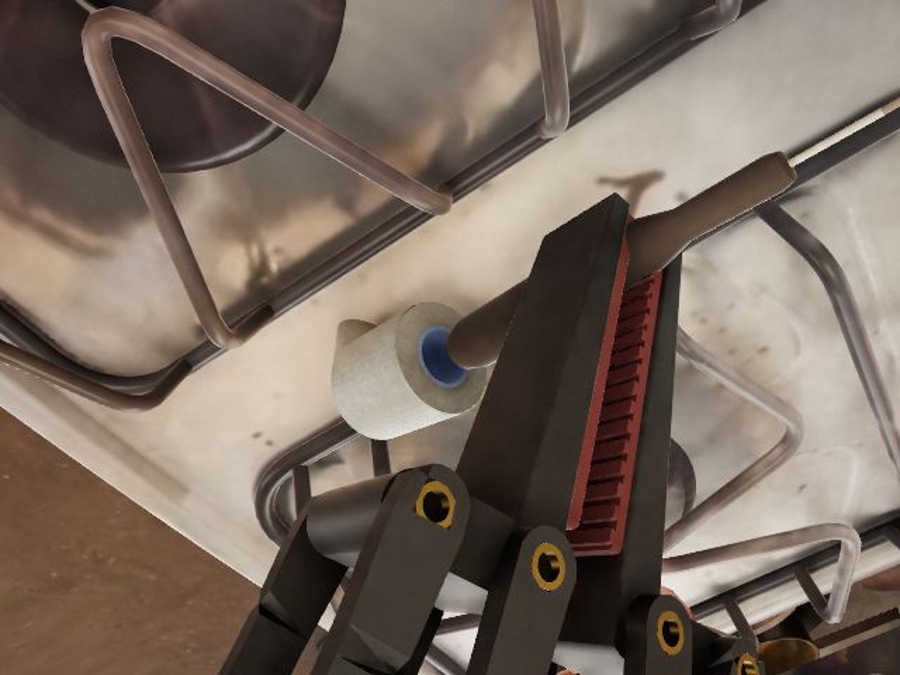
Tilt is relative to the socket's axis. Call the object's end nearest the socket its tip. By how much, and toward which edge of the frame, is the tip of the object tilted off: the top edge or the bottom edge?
3.2° toward the bottom edge
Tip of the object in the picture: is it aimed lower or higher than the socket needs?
lower
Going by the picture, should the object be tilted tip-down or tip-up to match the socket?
tip-up
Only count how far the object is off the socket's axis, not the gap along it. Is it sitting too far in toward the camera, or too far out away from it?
Too far in toward the camera
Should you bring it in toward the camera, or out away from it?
Out away from it
